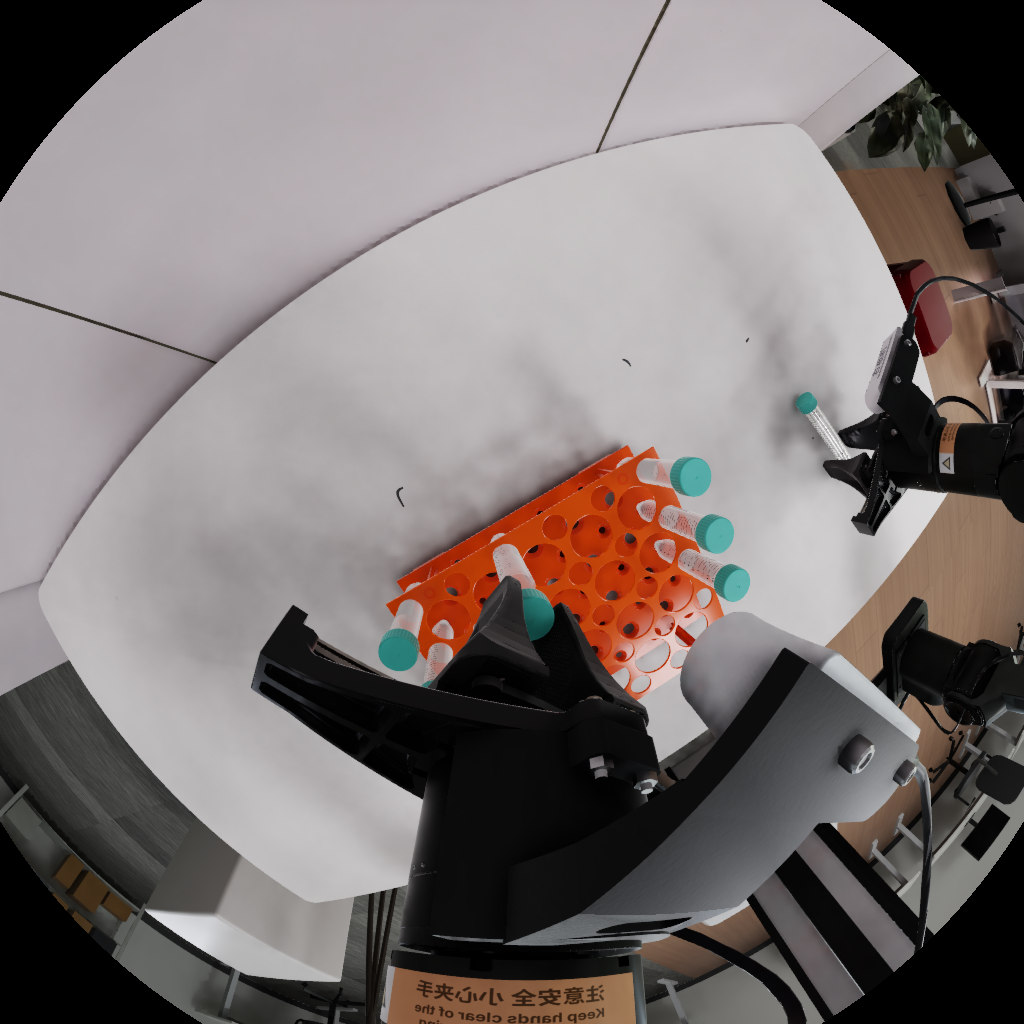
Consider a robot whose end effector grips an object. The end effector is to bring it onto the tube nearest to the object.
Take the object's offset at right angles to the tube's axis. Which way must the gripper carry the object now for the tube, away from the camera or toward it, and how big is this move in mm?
Toward the camera, 3.7 mm.
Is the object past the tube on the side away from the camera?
Yes
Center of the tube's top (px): [518, 587]
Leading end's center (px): [527, 610]
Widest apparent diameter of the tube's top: 34 px
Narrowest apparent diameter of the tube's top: 31 px
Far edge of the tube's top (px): [524, 602]
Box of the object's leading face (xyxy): [503, 587, 550, 631]
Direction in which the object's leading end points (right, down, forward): [-0.13, -0.16, 0.98]
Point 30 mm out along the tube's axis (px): [527, 610]
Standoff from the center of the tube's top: 21.0 mm
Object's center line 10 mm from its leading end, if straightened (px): [530, 619]
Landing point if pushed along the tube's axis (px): [520, 594]
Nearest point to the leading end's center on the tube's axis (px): [524, 603]
